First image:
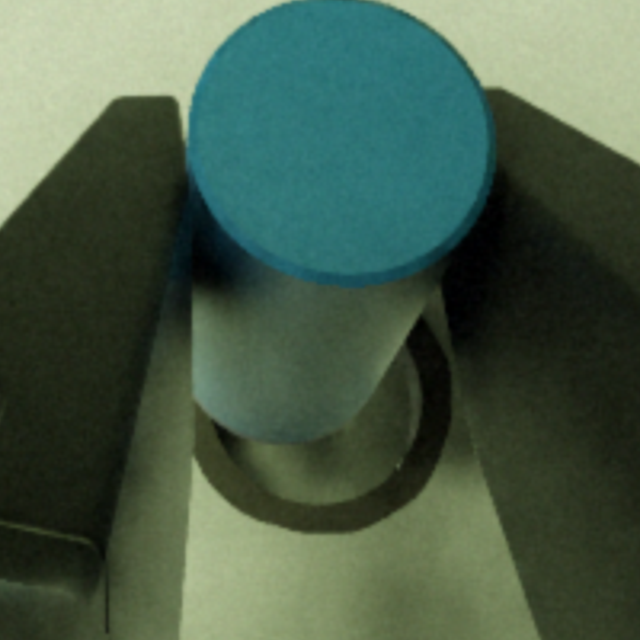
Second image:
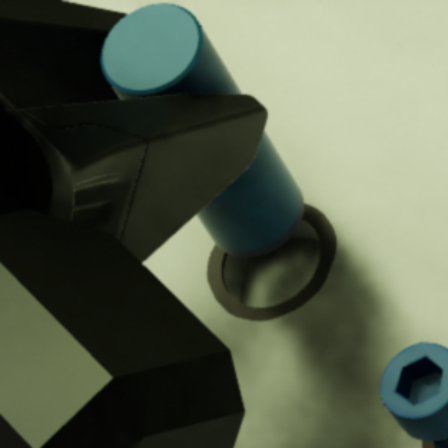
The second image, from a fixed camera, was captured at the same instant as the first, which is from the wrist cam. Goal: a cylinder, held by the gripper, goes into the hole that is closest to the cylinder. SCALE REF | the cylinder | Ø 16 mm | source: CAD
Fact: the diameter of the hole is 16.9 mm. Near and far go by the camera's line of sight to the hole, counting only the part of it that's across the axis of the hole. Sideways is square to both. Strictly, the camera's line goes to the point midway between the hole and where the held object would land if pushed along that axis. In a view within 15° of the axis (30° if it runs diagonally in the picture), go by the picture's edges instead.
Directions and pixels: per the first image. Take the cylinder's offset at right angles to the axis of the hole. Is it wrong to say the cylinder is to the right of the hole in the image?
Yes
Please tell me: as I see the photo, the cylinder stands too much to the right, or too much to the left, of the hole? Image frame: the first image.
Too much to the left
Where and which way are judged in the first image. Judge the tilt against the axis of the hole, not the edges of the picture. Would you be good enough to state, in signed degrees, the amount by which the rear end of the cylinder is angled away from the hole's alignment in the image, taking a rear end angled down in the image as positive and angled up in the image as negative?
-3°
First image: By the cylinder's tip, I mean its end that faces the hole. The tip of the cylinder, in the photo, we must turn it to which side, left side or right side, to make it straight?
right
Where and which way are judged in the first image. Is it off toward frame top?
Yes
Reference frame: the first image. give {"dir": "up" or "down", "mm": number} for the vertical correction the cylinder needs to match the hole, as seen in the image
{"dir": "down", "mm": 3}
